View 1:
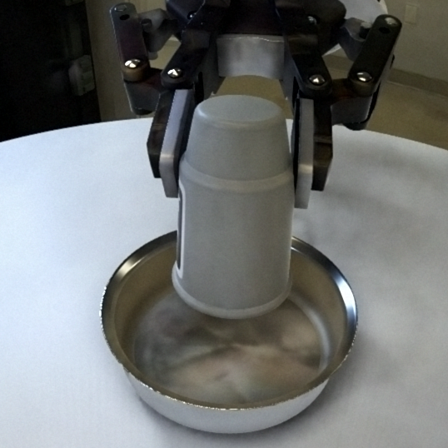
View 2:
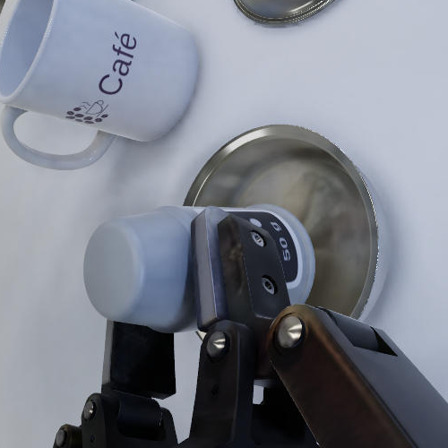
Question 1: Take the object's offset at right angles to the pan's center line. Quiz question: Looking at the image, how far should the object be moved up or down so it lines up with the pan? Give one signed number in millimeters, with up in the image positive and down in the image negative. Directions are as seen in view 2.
+6.5 mm
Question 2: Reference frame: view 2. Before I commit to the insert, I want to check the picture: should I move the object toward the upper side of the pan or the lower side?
Move it toward the upper side in the picture.
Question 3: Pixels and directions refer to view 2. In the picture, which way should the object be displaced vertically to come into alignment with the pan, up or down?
Up
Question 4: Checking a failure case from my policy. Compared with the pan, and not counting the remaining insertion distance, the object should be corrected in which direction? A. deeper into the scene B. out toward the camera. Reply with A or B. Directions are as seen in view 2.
A
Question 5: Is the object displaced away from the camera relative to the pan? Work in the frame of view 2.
No
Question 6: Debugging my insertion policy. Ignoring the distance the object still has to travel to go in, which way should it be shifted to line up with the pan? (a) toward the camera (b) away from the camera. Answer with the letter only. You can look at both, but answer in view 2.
b
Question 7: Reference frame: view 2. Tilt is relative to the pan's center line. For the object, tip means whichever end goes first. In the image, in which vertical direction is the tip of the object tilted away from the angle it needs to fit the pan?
Up
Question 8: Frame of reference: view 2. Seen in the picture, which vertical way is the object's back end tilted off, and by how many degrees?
Down, 2°
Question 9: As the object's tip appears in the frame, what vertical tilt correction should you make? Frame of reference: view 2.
Tip tilted down
